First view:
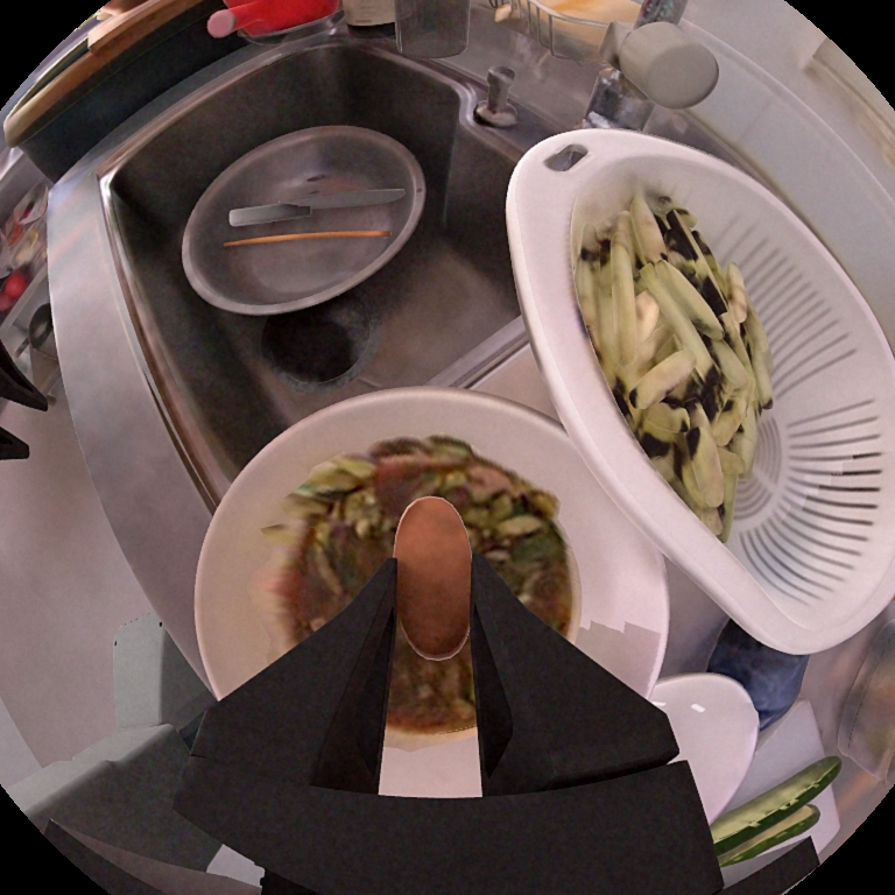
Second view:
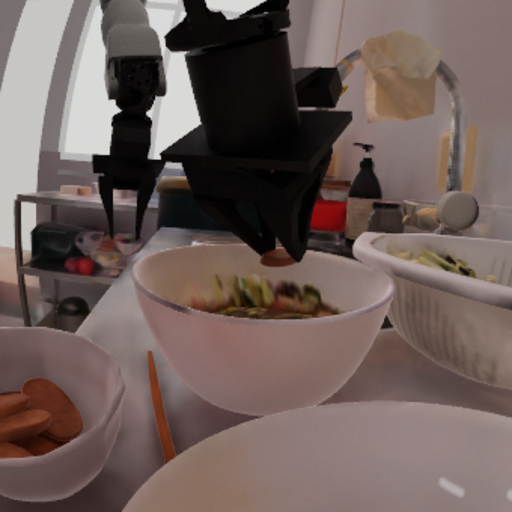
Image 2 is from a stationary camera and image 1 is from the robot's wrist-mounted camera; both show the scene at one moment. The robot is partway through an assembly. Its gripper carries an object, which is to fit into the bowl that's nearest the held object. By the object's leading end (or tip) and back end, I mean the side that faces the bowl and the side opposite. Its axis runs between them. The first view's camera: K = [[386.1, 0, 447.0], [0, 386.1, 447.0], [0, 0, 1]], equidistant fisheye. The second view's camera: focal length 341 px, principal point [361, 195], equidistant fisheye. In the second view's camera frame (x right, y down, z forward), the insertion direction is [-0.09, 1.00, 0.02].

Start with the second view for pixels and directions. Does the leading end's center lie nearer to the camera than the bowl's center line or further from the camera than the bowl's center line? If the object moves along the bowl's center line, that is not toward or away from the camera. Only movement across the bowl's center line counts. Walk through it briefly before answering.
The second view: leading end at [282, 260], bowl at [263, 270]
The first view: leading end at [434, 584], bowl at [428, 653]
Let g be the gap along the axis, d the offset away from the second view's camera, and s the offset to the right in the second view
s ≈ 13.4 mm
In the second view it looks 8.2 mm out along the axis: 0.97 g + 0.25 d - 0.01 s = 8.2
In the first view it looks -22.0 mm out along the axis: 0.37 g - 0.79 d - 0.49 s = -22.0
Solving: g = 3.2 mm, d = 21.0 mm
Final answer: further

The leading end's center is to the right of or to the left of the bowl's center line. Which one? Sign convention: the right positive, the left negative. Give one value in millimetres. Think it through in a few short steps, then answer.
Leading end at [282, 260], bowl at [263, 270]
Gap along the axis ≈ 3.1 mm
Pushed straight in, it lands at [282, 264]
Its miss has a component of 18.6 px to the right
Scale that way ≈ 1.4 px/mm
Offset = 18.6 / 1.4 = 13.3 mm
Final answer: 13.3
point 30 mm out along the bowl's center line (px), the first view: [425, 693]
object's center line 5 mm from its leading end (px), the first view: [433, 587]
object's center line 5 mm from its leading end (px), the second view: [282, 253]
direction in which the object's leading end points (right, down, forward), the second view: [-0.09, 1.00, 0.00]
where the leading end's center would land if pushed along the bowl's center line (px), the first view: [434, 582]

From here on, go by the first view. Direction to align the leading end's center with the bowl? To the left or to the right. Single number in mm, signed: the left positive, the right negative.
0.2

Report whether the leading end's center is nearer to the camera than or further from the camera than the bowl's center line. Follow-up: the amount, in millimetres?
nearer, 24.9 mm
